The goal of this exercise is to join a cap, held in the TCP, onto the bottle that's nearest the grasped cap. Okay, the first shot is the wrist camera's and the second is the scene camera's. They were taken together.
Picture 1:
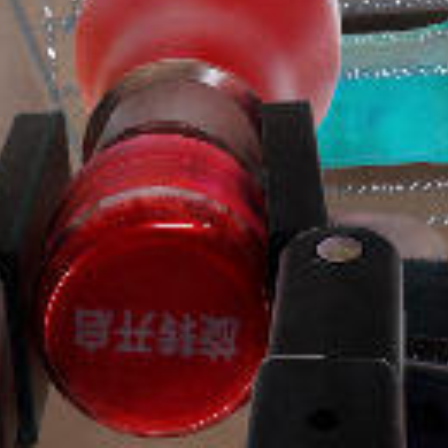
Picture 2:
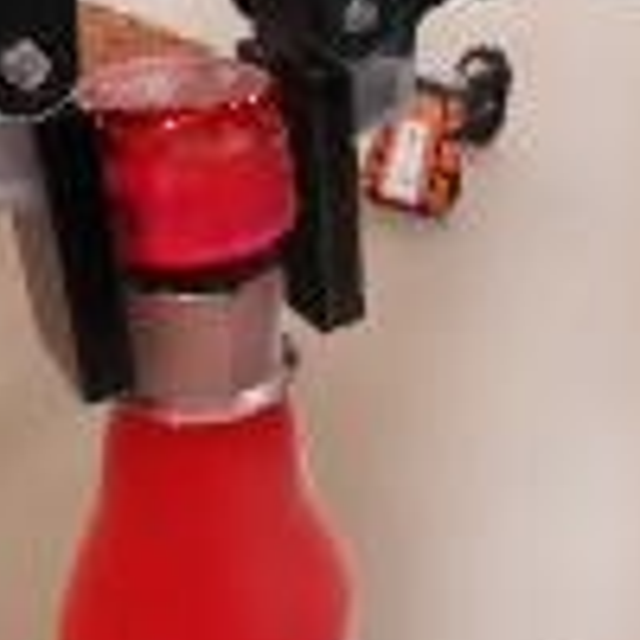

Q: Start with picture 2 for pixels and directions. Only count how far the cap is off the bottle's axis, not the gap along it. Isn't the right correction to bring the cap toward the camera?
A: Yes
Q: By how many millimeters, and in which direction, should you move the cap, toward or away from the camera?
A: 1.7 mm toward the camera
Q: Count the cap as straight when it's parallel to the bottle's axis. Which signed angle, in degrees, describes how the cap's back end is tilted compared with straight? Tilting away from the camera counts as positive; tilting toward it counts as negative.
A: +3°
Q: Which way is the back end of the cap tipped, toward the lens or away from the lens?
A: Away from the lens
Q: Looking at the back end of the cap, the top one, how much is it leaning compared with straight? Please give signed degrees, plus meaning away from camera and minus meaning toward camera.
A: +3°
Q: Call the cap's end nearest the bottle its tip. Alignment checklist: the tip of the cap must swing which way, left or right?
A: left
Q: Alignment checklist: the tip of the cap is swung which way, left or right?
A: right
